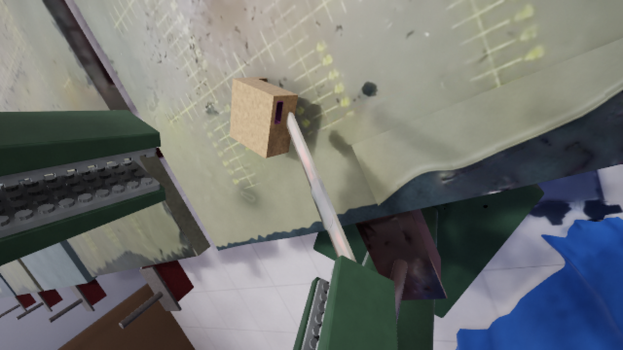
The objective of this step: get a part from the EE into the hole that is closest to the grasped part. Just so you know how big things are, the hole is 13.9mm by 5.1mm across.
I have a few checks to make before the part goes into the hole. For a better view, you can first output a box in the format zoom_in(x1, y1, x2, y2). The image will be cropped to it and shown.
zoom_in(260, 80, 360, 180)
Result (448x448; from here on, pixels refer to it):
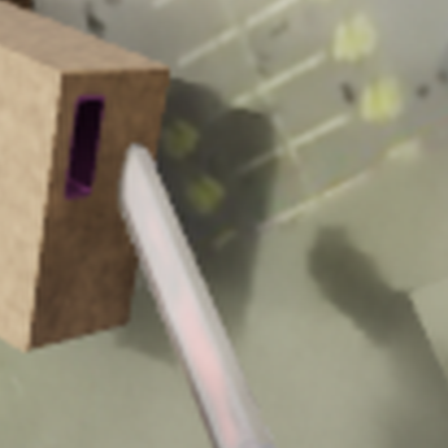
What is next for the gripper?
Tilt the part's rear end 28° up in the image and 16° away from the camera, pivoting on its leading end. Roll it 9° clockwise, as seen from its rear end. Then guide it straight in.
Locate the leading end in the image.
[128, 166]
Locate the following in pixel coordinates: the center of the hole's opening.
[84, 147]
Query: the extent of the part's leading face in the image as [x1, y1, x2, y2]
[116, 138, 140, 192]
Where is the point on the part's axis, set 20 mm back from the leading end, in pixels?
[167, 262]
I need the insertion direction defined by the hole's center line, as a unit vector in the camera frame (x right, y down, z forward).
[-0.74, -0.44, 0.50]
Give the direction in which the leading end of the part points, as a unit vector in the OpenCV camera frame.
[-0.31, -0.77, 0.56]
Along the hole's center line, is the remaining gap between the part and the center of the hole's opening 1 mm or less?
No
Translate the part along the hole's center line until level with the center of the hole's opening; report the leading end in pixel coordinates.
[84, 145]
